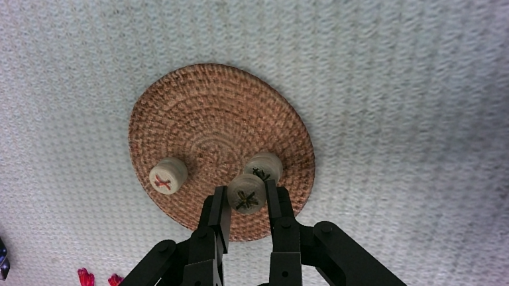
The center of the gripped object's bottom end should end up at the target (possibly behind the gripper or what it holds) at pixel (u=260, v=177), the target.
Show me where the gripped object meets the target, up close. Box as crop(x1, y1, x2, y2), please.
crop(210, 130, 310, 230)
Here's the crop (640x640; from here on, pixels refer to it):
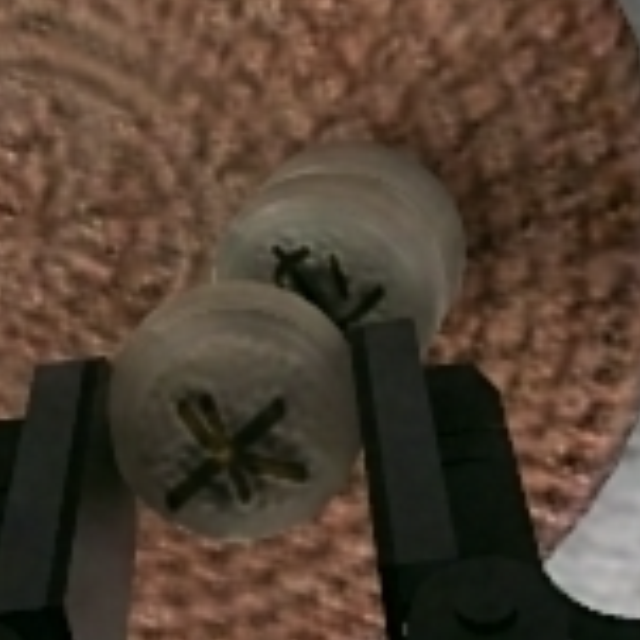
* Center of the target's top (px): (321, 306)
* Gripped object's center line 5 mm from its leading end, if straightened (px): (226, 420)
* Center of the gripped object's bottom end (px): (238, 393)
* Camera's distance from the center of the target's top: 18.6 cm
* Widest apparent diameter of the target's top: 230 px
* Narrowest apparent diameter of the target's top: 192 px
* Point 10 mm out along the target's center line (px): (302, 355)
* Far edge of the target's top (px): (284, 393)

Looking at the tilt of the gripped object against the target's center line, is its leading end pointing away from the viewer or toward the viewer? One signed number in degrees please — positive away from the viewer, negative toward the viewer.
15

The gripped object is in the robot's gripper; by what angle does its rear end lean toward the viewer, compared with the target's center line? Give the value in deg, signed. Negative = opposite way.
15
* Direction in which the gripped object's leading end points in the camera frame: [0.01, -0.20, 0.98]

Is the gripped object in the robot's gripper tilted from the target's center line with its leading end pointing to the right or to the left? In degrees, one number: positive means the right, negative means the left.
-7

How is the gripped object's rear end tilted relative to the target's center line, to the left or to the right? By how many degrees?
Right, 7°
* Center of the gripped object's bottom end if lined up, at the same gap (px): (293, 377)
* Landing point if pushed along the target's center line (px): (268, 322)

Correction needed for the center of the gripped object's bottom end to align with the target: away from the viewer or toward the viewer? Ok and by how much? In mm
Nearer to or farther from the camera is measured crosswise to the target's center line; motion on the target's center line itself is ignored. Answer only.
Toward, 5 mm

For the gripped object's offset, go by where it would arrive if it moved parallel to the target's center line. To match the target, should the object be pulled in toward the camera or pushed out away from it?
Pulled in
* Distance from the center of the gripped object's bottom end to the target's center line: 7 mm
